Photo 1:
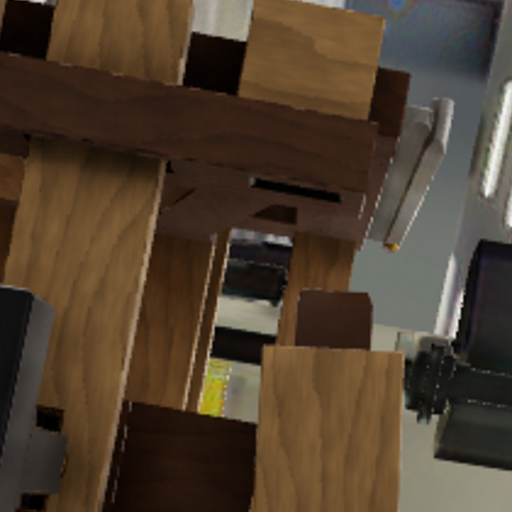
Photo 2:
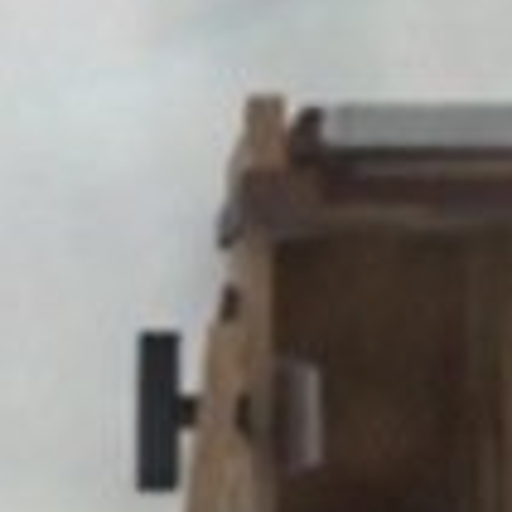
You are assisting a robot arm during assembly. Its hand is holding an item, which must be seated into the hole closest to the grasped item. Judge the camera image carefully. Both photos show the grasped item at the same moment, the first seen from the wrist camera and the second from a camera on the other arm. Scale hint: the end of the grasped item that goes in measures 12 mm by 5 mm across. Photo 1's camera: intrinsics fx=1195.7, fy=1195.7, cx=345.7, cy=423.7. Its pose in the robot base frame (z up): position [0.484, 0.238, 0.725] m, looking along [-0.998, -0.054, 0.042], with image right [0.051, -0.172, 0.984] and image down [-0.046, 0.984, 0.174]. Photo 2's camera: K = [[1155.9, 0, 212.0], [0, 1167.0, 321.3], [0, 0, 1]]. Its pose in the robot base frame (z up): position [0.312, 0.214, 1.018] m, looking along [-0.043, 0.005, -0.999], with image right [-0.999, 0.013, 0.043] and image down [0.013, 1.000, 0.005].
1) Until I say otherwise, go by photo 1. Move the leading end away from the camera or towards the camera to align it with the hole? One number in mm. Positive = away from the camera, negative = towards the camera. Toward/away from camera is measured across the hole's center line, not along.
10
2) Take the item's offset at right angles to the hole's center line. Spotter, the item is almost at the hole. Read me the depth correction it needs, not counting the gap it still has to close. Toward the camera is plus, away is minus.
-10 mm
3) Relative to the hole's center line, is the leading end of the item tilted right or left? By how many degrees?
Left, 7.0°
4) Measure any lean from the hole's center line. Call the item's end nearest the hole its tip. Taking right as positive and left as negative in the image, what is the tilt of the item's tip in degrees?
-7.0°
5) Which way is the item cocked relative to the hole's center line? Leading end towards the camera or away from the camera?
Away
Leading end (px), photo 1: (335,293)
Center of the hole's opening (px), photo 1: (296,190)
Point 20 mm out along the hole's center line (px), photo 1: (275,306)
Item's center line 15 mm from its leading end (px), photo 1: (331,384)
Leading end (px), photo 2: (231,287)
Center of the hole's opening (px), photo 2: (265,220)
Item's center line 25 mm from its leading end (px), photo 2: (219,387)
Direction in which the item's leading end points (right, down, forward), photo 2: [0.13, -0.98, 0.12]
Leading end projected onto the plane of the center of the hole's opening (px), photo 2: (230,217)
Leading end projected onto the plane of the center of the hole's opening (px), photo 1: (354,186)
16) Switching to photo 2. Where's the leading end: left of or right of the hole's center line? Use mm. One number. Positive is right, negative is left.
-9
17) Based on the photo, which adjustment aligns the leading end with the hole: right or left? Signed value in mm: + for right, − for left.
9
